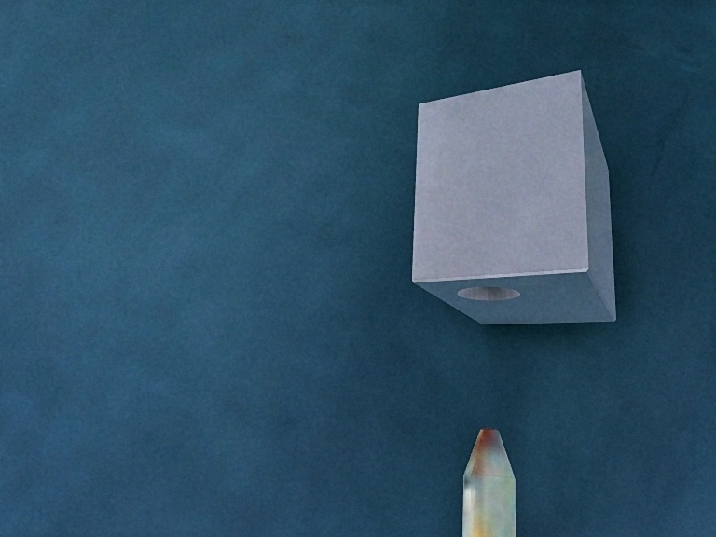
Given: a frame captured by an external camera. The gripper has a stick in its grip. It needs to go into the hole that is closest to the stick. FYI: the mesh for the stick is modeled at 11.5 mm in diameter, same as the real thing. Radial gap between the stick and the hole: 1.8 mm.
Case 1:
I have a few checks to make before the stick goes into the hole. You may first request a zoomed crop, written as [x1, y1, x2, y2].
[286, 107, 716, 537]
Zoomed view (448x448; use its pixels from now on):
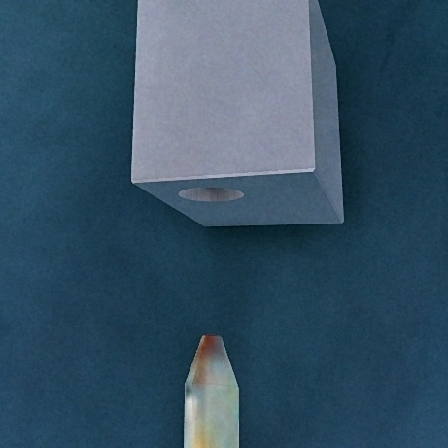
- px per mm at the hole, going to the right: 4.3
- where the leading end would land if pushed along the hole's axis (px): (212, 196)
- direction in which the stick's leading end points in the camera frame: [0.08, -0.94, 0.34]
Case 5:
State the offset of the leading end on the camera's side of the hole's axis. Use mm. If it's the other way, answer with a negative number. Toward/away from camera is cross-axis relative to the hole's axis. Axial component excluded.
-1.7
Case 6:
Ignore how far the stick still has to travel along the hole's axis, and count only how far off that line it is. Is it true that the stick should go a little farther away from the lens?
No
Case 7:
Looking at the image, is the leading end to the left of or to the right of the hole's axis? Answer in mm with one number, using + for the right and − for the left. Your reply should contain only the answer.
0.4
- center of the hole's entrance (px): (210, 194)
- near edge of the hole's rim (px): (210, 187)
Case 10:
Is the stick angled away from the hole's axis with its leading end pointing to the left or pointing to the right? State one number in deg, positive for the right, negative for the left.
0
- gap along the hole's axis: 32.3 mm
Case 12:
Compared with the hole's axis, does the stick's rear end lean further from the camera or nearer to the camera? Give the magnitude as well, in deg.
nearer, 5°
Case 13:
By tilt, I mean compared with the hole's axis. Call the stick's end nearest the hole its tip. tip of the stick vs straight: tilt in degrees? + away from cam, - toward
+5°
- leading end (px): (211, 335)
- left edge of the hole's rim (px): (178, 194)
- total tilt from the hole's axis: 5°
